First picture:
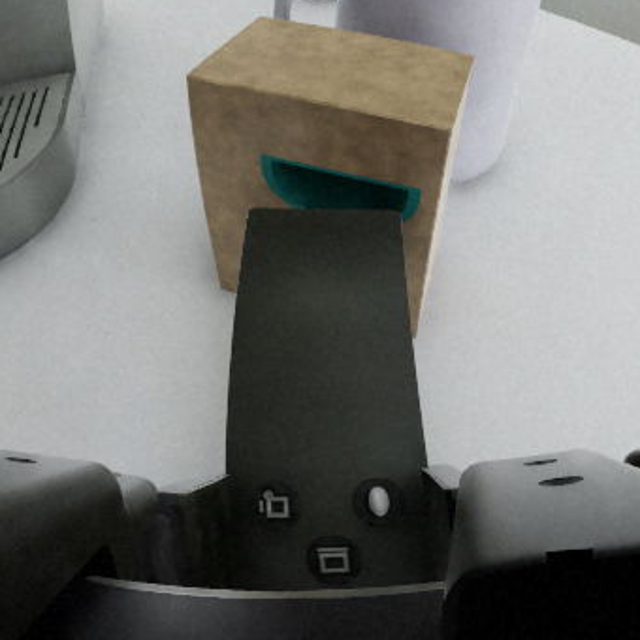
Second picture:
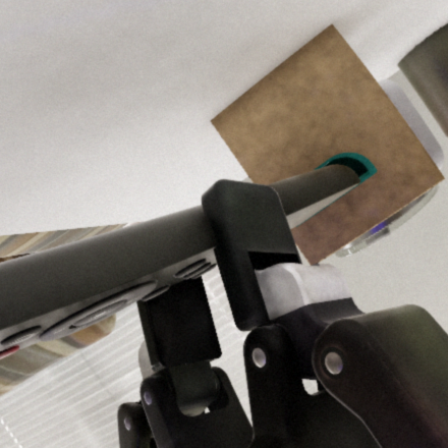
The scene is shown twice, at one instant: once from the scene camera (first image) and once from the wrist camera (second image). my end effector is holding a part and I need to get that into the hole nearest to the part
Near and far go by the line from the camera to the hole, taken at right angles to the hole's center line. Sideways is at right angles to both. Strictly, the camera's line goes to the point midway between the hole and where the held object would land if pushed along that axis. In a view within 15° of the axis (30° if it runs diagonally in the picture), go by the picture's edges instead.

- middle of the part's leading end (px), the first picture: [325, 225]
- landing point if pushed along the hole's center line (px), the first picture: [339, 195]
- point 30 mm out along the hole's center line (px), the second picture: [312, 196]
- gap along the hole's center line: 12.6 mm
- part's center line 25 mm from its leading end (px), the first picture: [323, 312]
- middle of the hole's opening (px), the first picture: [337, 196]
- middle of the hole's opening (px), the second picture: [325, 184]

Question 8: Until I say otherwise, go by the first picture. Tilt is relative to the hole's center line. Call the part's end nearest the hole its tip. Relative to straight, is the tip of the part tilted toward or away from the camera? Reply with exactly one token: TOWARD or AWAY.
TOWARD
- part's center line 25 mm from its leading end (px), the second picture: [288, 203]
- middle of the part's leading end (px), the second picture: [320, 191]

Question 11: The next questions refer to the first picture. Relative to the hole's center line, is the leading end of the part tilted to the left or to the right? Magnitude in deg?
18° left

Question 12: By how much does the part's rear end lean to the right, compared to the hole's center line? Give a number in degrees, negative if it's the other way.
18
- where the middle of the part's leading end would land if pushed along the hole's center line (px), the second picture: [324, 186]

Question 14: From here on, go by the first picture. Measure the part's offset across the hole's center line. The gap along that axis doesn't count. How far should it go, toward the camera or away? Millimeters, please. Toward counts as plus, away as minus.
-0.7 mm

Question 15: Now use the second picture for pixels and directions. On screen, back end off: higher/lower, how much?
Lower, 3°

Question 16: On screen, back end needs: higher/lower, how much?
Higher, 3°
